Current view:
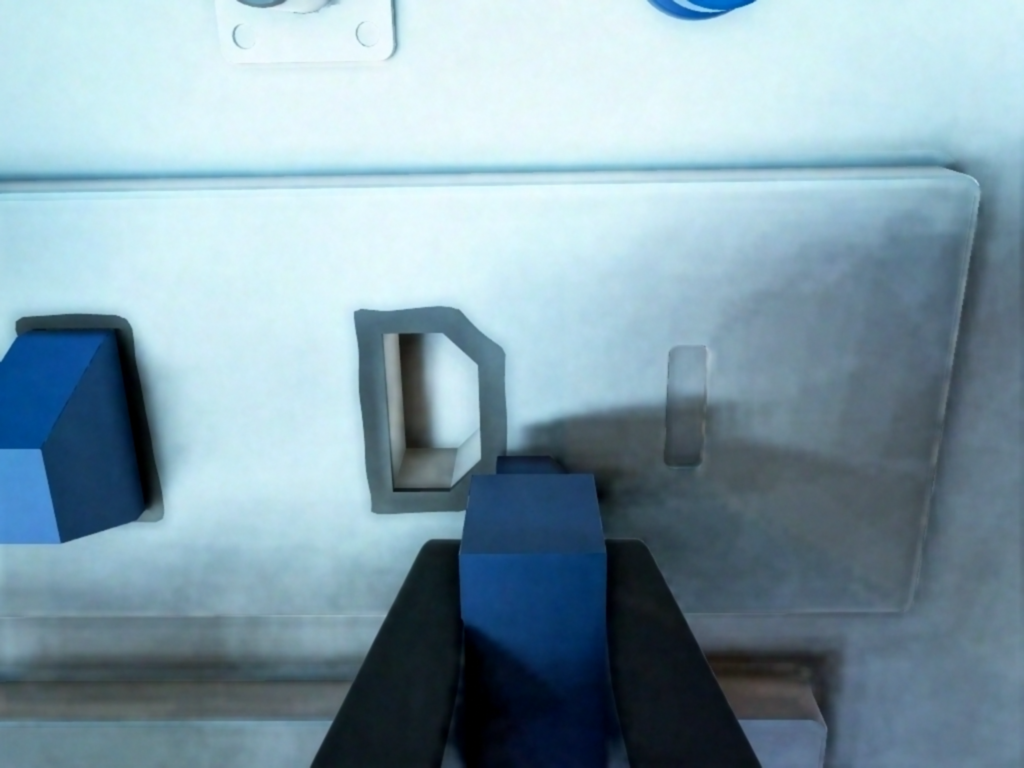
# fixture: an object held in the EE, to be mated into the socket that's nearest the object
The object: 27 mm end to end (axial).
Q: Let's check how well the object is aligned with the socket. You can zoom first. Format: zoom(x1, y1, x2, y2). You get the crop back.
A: zoom(110, 80, 730, 700)
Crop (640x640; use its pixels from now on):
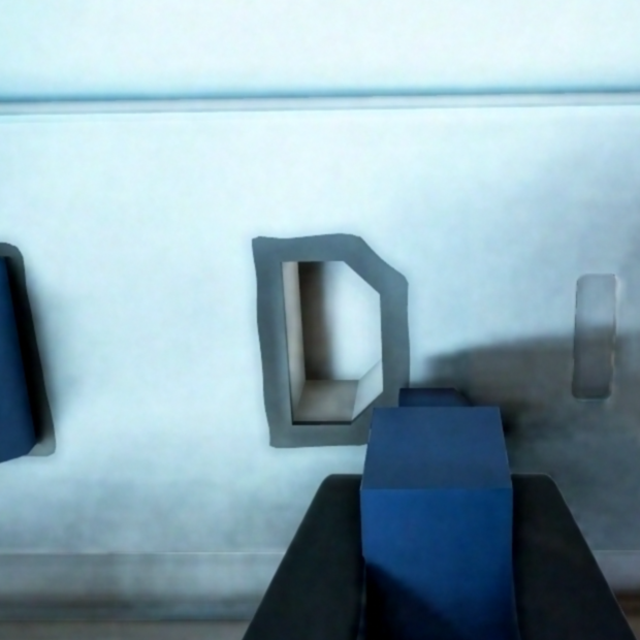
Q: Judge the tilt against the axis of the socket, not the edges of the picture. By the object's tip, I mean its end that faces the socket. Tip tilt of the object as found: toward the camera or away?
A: As found, the tip is tilted 4° away from the camera.
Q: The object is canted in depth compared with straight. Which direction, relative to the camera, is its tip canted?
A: Away from the camera
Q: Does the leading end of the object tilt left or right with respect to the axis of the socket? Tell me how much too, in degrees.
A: 1° right
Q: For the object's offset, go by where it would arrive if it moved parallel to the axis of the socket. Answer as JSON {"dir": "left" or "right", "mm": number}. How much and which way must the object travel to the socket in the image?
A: {"dir": "left", "mm": 12}
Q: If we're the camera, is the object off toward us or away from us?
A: away from us
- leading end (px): (437, 459)
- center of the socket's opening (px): (333, 346)
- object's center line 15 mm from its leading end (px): (437, 532)
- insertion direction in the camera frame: [0.02, -0.35, 0.94]
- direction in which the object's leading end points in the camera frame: [0.02, -0.29, 0.96]
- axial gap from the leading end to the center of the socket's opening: 1 mm
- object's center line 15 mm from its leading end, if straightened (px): (437, 541)
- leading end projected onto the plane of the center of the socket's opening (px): (437, 453)
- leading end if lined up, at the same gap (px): (332, 351)
